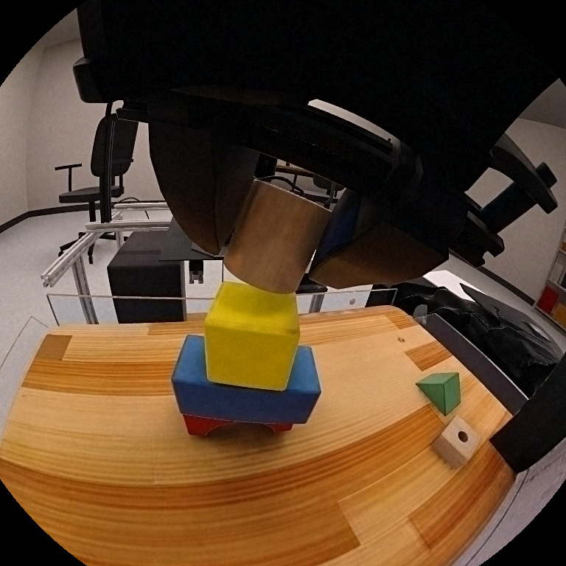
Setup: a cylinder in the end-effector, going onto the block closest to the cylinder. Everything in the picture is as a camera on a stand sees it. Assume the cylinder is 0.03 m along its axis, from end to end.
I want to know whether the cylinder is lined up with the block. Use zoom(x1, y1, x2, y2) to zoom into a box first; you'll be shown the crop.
zoom(130, 160, 390, 420)
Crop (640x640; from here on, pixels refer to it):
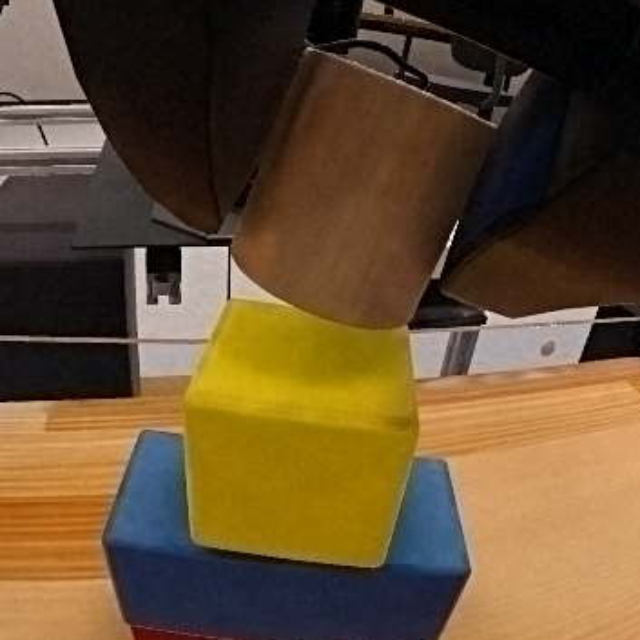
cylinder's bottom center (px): [322, 279]
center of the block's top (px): [310, 352]
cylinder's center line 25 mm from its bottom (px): [389, 118]
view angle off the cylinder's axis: 71°
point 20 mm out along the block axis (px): [328, 218]
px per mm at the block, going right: 7.1
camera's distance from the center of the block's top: 8.3 cm
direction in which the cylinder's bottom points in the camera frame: [-0.39, 0.86, 0.33]
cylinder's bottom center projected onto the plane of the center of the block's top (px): [315, 327]
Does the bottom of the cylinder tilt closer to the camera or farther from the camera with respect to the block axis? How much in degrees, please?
closer, 6°
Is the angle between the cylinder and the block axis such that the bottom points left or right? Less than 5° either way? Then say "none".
left
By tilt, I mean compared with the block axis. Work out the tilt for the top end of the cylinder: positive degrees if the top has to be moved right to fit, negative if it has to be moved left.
-14°
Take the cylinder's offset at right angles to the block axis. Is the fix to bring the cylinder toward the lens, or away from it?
Toward the lens, 7 mm.
